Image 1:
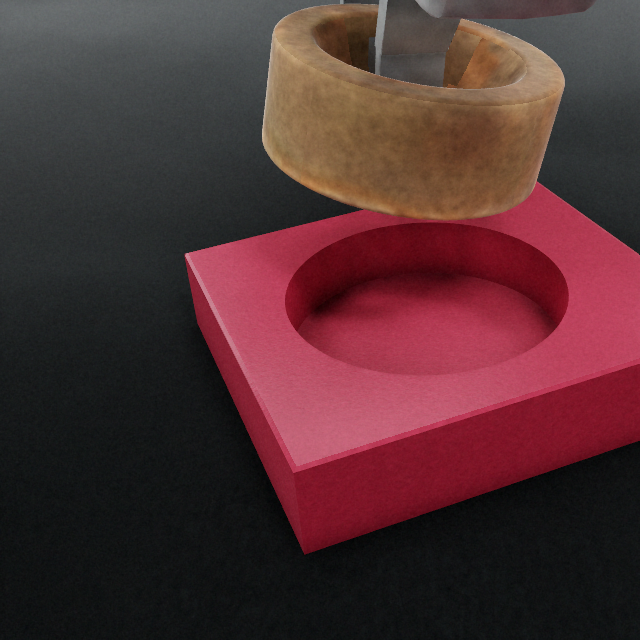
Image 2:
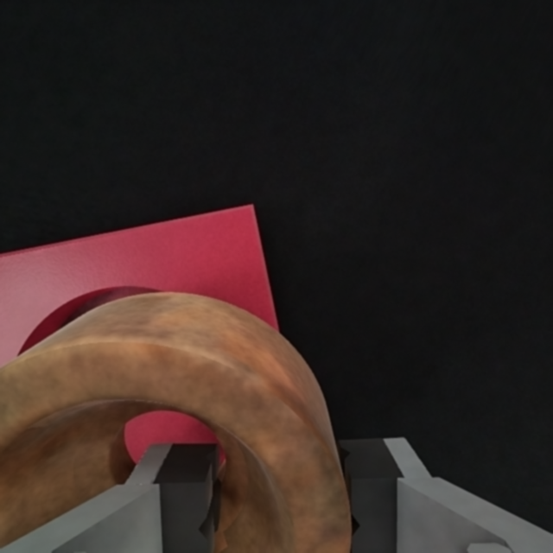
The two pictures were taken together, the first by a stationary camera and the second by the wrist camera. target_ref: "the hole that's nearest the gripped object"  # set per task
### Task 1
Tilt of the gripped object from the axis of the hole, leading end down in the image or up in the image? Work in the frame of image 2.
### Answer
up
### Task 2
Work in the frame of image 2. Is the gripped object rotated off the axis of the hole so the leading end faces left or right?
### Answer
right
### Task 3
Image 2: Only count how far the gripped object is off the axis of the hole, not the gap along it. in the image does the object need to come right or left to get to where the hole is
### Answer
left
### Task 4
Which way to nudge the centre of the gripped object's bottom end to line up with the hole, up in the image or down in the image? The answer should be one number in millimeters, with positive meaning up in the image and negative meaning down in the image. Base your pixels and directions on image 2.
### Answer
-1.2
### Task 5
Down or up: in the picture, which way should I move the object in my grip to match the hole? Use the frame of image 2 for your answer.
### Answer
down
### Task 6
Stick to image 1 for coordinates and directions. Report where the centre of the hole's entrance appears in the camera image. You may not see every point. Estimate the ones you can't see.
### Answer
[424, 289]
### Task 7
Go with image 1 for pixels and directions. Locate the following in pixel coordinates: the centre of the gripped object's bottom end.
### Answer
[398, 155]
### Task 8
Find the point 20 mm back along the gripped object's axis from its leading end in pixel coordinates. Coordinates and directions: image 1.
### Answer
[411, 88]
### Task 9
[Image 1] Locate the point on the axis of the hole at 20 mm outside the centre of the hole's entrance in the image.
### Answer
[422, 226]
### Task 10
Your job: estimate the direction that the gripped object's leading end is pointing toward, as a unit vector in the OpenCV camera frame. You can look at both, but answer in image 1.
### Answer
[-0.13, 0.82, 0.56]
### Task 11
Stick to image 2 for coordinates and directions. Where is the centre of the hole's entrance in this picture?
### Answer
[127, 404]
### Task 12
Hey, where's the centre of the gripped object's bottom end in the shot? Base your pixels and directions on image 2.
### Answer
[177, 438]
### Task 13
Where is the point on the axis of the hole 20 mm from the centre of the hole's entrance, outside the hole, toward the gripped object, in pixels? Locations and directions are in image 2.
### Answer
[103, 427]
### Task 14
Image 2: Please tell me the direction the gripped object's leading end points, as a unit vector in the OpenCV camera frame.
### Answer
[0.00, -0.21, 0.98]
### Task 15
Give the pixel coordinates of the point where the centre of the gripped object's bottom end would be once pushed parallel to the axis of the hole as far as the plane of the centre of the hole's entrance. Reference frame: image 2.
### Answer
[197, 400]
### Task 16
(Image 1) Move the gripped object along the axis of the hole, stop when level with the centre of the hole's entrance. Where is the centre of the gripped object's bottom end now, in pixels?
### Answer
[401, 250]
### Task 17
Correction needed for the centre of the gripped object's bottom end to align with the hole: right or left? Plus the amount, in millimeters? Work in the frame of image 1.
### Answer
right, 6.2 mm
